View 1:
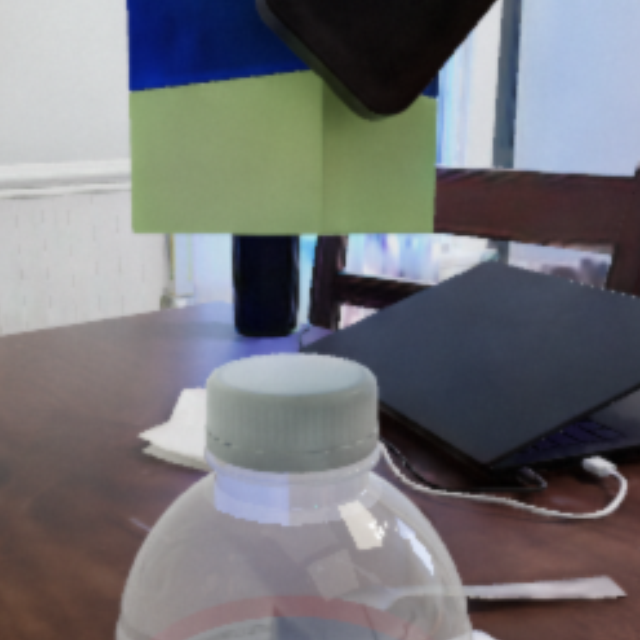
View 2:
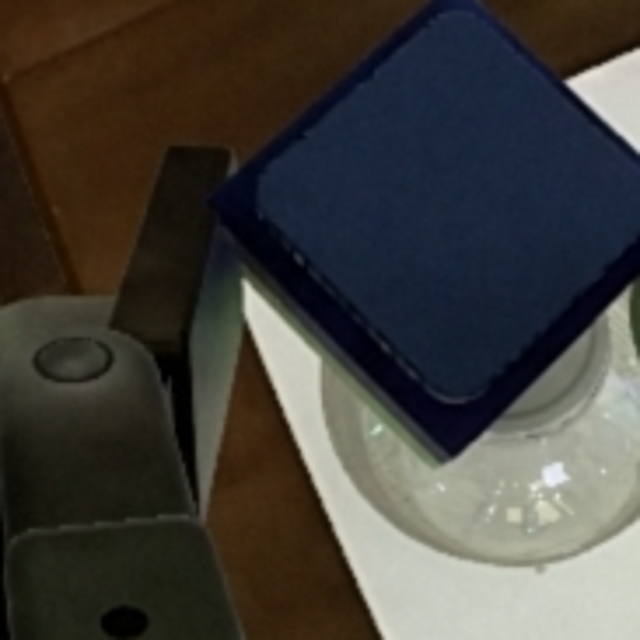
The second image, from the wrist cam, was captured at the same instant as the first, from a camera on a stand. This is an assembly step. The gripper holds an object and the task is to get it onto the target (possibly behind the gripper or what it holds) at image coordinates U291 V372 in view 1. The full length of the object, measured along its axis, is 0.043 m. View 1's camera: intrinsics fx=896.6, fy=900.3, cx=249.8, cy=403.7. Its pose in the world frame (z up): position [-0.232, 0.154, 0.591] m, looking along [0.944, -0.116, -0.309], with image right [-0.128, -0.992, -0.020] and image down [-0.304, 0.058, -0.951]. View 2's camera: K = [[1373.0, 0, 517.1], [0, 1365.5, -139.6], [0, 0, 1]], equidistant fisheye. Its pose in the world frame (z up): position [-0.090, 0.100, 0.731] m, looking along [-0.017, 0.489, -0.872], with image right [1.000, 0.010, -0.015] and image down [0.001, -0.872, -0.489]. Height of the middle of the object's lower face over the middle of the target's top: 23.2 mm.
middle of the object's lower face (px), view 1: [286, 234]
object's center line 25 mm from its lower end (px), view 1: [287, 52]
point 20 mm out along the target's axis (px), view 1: [290, 248]
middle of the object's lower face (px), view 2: [434, 279]
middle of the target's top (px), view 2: [503, 329]
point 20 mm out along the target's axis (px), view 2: [499, 301]
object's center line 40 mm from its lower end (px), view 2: [455, 205]
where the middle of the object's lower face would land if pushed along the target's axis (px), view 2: [446, 314]
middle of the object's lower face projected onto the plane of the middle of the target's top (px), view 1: [287, 386]
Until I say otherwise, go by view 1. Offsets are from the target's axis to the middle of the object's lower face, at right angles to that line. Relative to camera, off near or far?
Near
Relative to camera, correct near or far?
Far
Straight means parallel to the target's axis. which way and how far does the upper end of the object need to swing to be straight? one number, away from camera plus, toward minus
-7°
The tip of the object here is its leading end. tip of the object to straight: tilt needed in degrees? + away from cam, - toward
+7°
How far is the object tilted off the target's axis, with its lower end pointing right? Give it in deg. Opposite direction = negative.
-1
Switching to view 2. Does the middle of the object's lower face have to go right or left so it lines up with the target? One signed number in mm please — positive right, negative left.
7
